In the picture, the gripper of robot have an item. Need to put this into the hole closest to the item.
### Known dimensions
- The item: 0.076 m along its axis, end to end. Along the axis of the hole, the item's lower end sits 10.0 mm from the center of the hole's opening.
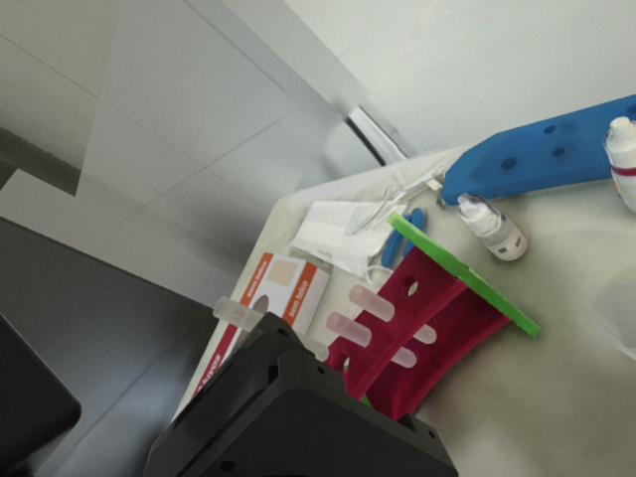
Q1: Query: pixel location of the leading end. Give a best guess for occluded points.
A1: [326, 355]
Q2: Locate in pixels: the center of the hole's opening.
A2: [340, 361]
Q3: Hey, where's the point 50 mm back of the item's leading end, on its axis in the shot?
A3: [260, 325]
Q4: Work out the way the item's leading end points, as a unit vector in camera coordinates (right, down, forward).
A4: [0.72, 0.49, 0.48]
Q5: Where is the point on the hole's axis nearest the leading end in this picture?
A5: [329, 356]
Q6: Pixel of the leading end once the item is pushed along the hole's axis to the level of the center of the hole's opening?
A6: [337, 360]
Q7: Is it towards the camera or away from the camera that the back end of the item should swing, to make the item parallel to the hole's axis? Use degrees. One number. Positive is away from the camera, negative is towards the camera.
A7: -0.9
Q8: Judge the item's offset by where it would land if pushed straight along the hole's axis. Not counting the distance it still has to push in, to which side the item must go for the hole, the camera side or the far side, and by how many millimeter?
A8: To the camera side, 3.1 mm.
